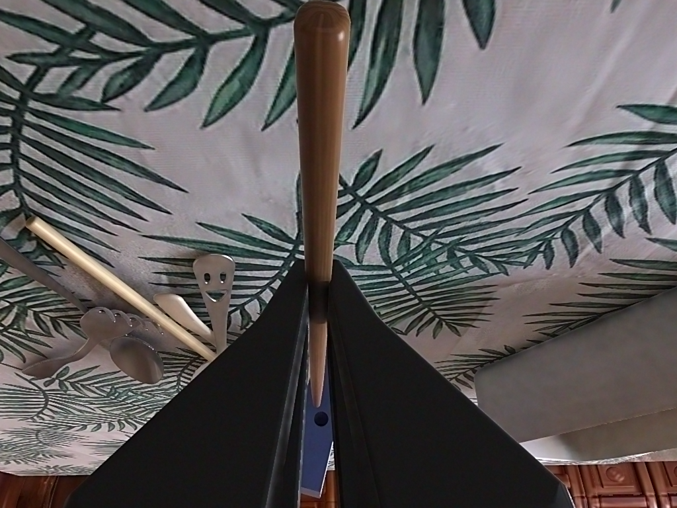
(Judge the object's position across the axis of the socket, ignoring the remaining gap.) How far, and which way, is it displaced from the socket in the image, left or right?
2.5 mm left

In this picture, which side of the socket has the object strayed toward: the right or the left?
It has strayed toward the left.

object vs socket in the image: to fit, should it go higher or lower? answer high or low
low

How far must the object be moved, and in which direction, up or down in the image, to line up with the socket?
6.1 mm down

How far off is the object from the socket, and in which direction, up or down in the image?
6.1 mm up

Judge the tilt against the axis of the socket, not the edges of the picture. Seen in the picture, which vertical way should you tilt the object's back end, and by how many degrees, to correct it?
Up, 5°

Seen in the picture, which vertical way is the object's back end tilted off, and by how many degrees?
Down, 5°
